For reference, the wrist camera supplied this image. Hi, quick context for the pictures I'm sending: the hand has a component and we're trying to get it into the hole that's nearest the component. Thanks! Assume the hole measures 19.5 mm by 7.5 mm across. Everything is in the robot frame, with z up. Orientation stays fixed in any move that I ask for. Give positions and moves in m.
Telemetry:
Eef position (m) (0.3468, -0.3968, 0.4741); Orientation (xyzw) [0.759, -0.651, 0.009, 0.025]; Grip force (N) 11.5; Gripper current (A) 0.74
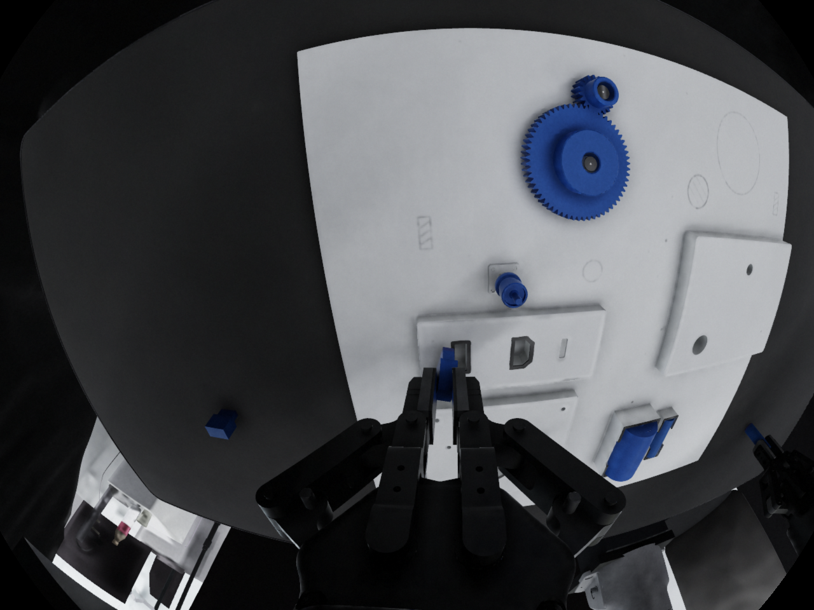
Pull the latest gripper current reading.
0.74 A
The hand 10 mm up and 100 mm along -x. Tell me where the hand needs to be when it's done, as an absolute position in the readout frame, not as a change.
(0.2468, -0.3968, 0.4841)
